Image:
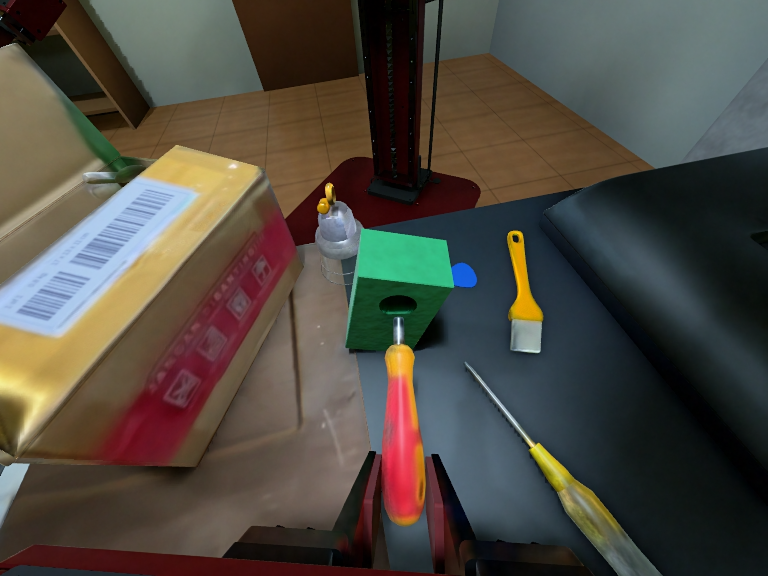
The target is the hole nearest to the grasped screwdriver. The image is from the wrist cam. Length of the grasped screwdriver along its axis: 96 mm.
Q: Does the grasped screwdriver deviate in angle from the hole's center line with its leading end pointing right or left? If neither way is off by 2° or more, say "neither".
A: neither
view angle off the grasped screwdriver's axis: 73°
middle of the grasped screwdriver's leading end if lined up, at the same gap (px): (398, 316)
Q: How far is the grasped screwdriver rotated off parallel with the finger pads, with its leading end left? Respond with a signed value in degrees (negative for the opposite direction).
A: 2
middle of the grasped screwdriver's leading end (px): (398, 318)
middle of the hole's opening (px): (397, 306)
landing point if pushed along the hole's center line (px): (398, 307)
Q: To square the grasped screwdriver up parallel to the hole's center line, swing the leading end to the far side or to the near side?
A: far side
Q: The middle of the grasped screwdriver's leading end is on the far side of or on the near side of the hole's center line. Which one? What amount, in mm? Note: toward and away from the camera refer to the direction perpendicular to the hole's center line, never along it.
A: far side, 2.2 mm
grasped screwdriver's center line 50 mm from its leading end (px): (401, 412)
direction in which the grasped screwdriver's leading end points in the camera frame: [-0.01, -0.92, 0.39]
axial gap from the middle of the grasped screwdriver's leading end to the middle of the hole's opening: 6.9 mm
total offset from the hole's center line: 2.2 mm
